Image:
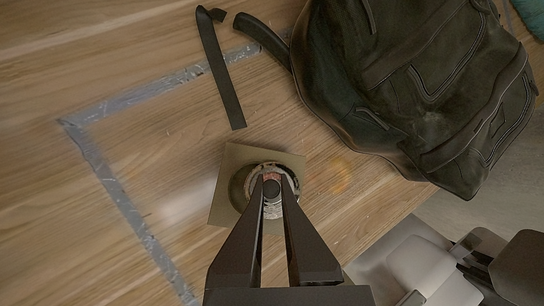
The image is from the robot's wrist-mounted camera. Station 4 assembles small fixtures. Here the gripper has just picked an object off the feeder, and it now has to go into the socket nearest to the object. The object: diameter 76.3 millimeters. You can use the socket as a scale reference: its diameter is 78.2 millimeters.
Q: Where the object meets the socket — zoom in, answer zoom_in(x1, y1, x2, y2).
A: zoom_in(160, 90, 330, 260)
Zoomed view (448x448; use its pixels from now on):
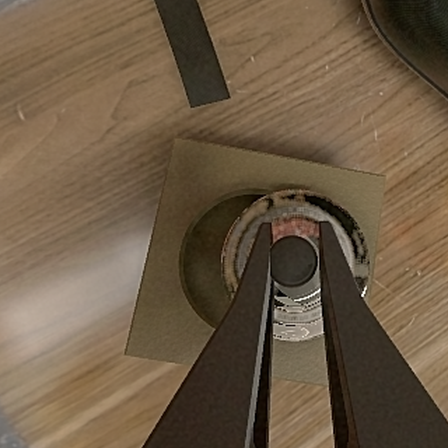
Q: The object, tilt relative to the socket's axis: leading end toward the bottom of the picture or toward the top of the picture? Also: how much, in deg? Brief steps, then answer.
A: Leading end at [295, 263]
50 mm back along its center line: [294, 262]
If it were straight, that would be at [307, 261]
The difference has a component of 1.8 px toward the bottom of the picture
At about 2.44 px/mm, that's 1.8 / 2.44 = 0.7 mm
Its rear end leans asin(0.7 / 50) = 1° that way, so its leading end points toward the top of the picture
=> Up, 1°
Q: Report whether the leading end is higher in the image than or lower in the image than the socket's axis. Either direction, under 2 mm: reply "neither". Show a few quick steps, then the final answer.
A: Leading end at [295, 263], socket at [253, 261]
Gap along the axis ≈ 8.7 mm
Pushed straight in, it lands at [293, 263]
Its miss has a component of 2.0 px toward the bottom of the picture
Scale that way ≈ 1.92 px/mm
Offset = 2.0 / 1.92 = 1.0 mm
=> neither
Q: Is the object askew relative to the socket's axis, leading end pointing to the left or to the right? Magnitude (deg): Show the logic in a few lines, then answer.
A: Leading end at [295, 263]
50 mm back along its center line: [294, 262]
If it were straight, that would be at [307, 261]
The difference has a component of 13.6 px to the left
At about 2.38 px/mm, that's 13.6 / 2.38 = 5.7 mm
Its rear end leans asin(5.7 / 50) = 7° that way, so its leading end points to the right
=> Right, 7°
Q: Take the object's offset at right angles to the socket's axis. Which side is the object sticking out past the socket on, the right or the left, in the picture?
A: right
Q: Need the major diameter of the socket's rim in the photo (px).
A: 151 px
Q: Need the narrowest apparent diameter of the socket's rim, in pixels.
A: 147 px
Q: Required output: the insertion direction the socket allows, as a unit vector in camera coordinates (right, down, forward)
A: [-0.10, 0.21, 0.97]
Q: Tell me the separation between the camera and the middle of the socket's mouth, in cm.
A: 26.8 cm
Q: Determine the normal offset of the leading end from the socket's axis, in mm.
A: 21.3 mm
